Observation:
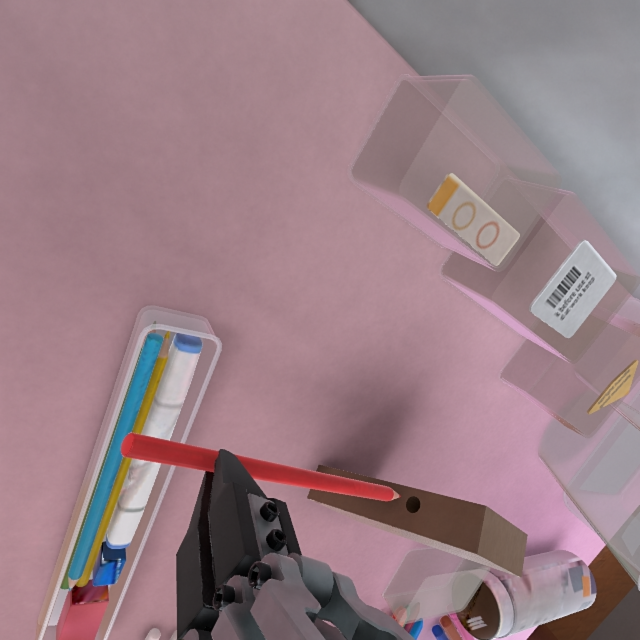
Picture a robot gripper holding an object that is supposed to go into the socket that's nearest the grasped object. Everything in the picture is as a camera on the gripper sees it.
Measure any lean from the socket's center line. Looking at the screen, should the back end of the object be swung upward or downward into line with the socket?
upward

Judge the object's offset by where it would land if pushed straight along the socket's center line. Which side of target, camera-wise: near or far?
Far.

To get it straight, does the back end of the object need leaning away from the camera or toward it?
Away from the camera

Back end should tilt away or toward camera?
away
